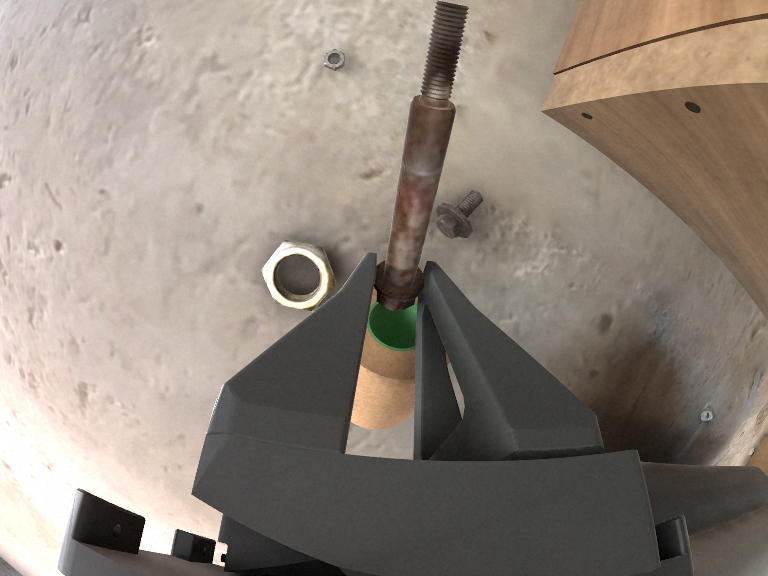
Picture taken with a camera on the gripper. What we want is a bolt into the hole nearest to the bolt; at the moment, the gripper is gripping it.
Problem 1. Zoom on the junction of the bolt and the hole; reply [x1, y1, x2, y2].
[260, 80, 580, 400]
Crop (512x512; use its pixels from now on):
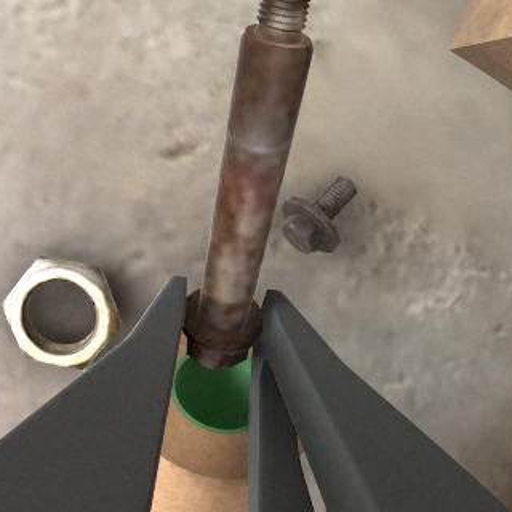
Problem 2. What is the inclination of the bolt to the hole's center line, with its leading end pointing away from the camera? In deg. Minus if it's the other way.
1
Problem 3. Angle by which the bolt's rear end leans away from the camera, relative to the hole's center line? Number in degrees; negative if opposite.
-1
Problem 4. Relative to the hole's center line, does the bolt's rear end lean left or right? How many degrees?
left, 4°
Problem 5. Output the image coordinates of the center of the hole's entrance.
(222, 387)
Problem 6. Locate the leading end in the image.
(216, 346)
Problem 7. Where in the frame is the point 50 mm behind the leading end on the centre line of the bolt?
(256, 146)
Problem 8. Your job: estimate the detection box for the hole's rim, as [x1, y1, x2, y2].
[174, 349, 268, 429]
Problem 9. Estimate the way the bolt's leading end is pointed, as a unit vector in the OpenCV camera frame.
[-0.10, 0.63, 0.77]
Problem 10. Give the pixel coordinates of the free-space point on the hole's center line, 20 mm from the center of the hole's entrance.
(241, 334)
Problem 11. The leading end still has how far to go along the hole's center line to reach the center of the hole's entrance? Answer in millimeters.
14.1 mm
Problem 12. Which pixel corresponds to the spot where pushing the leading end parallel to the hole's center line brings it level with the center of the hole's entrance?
(204, 382)
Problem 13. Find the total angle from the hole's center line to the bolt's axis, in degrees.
4°
